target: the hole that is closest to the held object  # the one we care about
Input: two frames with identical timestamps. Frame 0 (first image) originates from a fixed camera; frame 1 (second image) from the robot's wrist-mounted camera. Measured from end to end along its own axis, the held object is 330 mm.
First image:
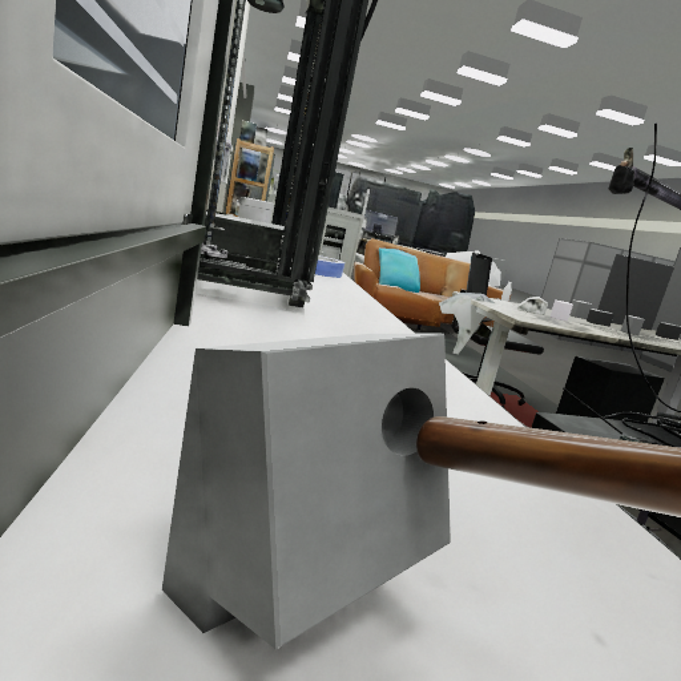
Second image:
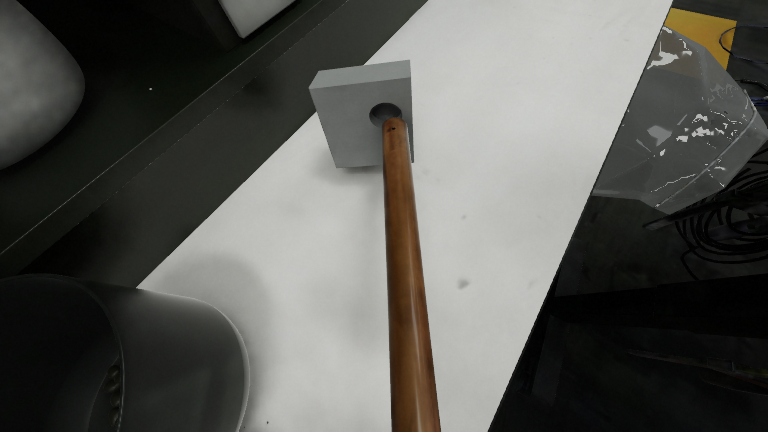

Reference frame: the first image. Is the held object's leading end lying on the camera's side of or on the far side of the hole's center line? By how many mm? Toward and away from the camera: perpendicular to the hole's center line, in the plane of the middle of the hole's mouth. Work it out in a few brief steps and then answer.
The first image: leading end at [429, 439], hole at [409, 421]
The second image: leading end at [394, 125], hole at [385, 116]
Let g be the gap along the axis, d the offset away from the first image's camera, and s the offset downward in the first image
s ≈ 3.6 mm
In the first image it looks 5.8 mm out along the axis: 0.79 g + 0.62 d - 0.01 s = 5.8
In the second image it looks 6.2 mm across the axis (right is positive): 1.0 d - 0.09 s = 6.2
Solving: g = 2.3 mm, d = 6.5 mm
=> 6.5 mm to the far side
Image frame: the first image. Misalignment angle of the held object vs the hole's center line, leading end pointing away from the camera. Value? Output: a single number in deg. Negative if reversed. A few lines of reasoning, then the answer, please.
If it were straight, the held object would be seen about 55° from end-on
It's seen about 58° from end-on
Its tail end leans 58 - 55 = 3° away from the camera, so its leading end points towards the camera
=> -3
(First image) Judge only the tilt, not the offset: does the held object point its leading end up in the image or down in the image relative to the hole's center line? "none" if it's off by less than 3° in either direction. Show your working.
Leading end at [429, 439]
50 mm back along its center line: [648, 477]
If it were straight, that would be at [644, 480]
The difference has a component of 3.9 px up in the image
At about 5.3 px/mm, that's 3.9 / 5.3 = 0.7 mm
Its tail end leans asin(0.7 / 50) = 1° that way, so its leading end points down in the image
=> none
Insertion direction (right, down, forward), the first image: [-0.69, -0.01, 0.73]
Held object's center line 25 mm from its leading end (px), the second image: [395, 147]
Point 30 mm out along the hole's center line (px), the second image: [383, 142]
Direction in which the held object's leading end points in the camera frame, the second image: [-0.01, -0.76, 0.65]
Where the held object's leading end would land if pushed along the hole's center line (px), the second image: [394, 123]
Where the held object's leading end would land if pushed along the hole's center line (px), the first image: [422, 437]
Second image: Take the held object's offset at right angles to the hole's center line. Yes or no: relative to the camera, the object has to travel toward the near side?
Yes
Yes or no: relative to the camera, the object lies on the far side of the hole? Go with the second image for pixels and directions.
Yes
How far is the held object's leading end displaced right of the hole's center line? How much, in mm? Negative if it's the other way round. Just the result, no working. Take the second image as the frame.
6.0
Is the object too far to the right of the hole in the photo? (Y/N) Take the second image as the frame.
Y
